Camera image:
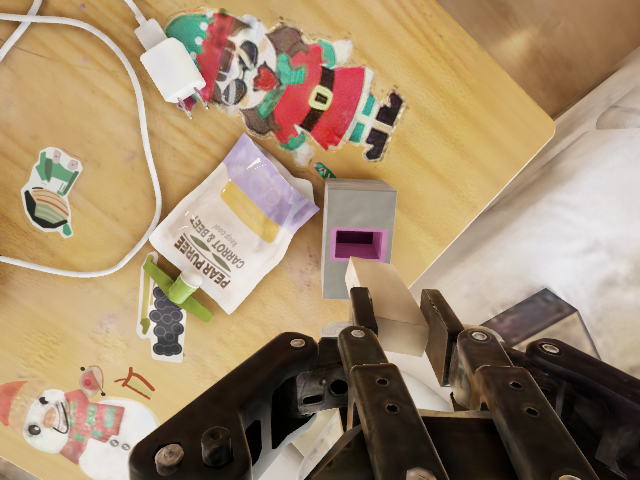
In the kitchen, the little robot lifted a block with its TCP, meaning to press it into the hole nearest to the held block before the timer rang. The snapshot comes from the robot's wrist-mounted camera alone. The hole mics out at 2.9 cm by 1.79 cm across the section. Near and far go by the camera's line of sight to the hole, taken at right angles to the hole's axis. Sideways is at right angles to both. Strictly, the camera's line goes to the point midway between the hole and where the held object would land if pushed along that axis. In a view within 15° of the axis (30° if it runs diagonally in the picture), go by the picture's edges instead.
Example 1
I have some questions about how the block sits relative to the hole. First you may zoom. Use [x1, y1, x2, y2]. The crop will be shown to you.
[270, 190, 450, 370]
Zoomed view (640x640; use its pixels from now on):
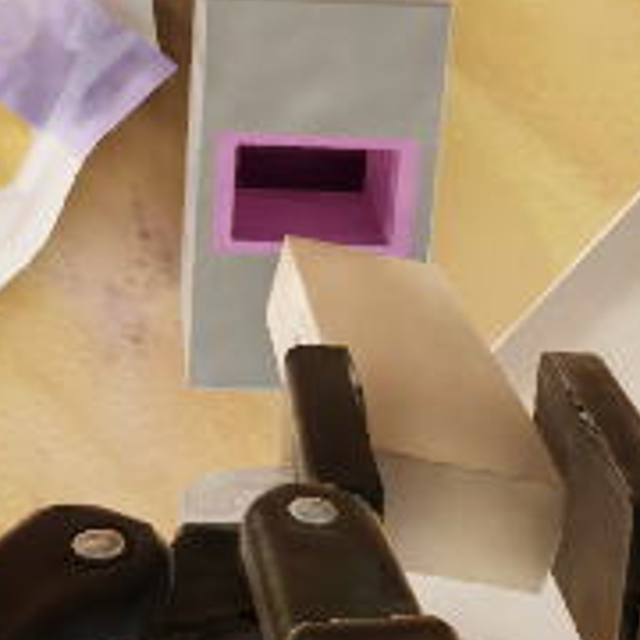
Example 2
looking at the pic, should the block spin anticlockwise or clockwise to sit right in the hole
anticlockwise
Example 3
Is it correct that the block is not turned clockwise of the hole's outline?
No
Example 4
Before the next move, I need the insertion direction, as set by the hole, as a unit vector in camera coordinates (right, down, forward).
[-0.02, -0.27, 0.96]
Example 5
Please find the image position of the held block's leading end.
(352, 290)
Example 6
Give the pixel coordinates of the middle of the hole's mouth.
(315, 195)
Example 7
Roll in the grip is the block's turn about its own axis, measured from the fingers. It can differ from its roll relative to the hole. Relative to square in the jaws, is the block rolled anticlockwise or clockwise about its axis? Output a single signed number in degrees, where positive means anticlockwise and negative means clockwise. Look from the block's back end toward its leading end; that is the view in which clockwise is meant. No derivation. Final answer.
-11.0
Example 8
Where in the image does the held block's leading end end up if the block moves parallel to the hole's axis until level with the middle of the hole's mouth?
(327, 228)
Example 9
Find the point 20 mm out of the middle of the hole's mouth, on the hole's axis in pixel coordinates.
(328, 229)
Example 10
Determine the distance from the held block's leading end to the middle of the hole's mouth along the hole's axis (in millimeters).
32.2
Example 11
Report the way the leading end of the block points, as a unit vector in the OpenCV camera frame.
[-0.02, -0.26, 0.96]
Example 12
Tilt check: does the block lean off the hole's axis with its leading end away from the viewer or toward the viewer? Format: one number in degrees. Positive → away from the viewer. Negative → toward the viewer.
0.2
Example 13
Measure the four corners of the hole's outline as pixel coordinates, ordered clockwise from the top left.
(236, 143), (400, 150), (392, 246), (230, 240)
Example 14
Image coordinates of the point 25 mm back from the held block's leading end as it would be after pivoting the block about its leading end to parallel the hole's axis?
(376, 350)
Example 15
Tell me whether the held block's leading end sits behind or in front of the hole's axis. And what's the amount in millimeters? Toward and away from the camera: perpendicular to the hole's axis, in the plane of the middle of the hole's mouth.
6.5 mm behind
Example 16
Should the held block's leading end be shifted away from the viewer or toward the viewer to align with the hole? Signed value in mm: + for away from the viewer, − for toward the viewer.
-6.5
